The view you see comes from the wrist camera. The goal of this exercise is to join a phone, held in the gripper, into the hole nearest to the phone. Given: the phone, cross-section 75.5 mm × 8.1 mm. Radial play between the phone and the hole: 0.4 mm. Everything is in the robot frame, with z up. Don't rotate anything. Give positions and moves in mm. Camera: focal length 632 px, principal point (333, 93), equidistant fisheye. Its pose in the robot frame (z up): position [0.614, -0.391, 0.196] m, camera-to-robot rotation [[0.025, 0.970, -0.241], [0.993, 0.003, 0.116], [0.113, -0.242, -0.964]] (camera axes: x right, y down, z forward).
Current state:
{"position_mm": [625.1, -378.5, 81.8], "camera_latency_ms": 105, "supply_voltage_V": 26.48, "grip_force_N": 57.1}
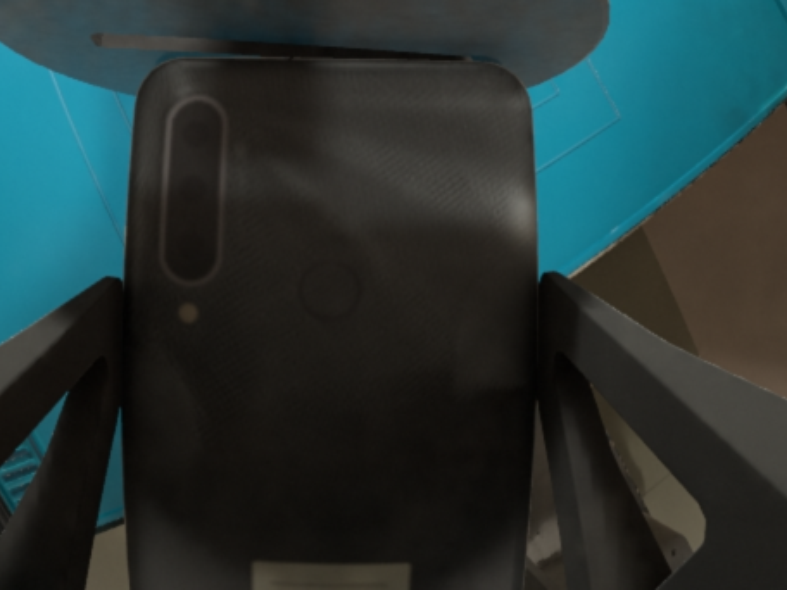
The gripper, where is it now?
[625.1, -378.5, 81.8]
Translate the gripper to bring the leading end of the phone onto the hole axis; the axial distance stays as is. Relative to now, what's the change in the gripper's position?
[-0.5, -9.8, -3.4]
